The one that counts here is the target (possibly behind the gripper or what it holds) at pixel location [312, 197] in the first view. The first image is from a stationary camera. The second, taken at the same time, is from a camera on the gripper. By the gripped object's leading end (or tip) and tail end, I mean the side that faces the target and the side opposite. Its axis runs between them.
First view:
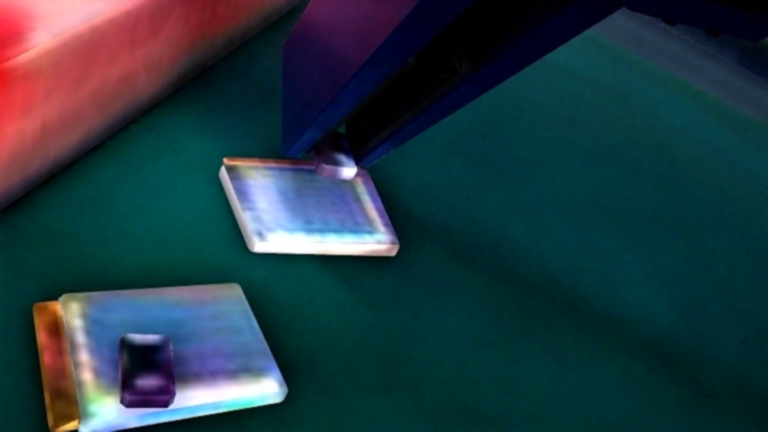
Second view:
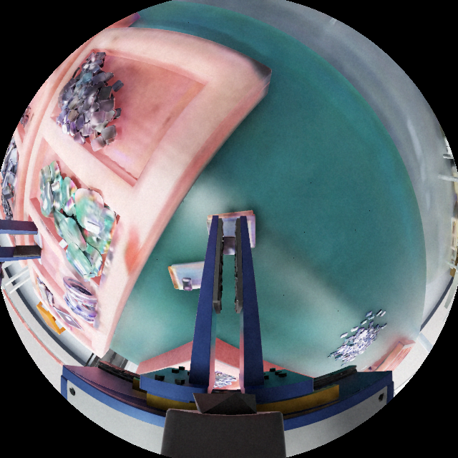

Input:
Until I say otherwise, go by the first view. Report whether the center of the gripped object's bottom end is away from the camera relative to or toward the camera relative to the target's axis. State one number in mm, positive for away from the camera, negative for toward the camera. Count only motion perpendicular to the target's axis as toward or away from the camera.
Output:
-4.8
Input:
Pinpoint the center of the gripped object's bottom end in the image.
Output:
(329, 157)
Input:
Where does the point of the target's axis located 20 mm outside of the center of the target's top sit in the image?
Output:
(339, 129)
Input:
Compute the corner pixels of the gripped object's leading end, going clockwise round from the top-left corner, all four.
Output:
(305, 135), (341, 141), (354, 180), (317, 175)
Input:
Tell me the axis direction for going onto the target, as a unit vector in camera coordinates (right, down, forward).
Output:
[-0.35, 0.73, 0.59]
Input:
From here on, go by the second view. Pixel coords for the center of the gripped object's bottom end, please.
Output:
(229, 244)
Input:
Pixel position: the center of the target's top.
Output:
(231, 232)
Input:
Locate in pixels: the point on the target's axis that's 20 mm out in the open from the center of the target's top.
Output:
(231, 241)
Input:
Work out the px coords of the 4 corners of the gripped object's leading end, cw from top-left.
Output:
(223, 235), (235, 235), (235, 253), (223, 253)
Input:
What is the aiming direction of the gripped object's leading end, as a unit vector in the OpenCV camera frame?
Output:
[0.01, -0.29, 0.96]
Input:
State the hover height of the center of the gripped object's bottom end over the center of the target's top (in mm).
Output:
15.4
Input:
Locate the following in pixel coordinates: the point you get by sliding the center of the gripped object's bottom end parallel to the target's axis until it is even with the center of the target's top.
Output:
(229, 237)
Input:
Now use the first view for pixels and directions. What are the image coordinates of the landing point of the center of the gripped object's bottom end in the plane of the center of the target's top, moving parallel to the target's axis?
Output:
(308, 209)
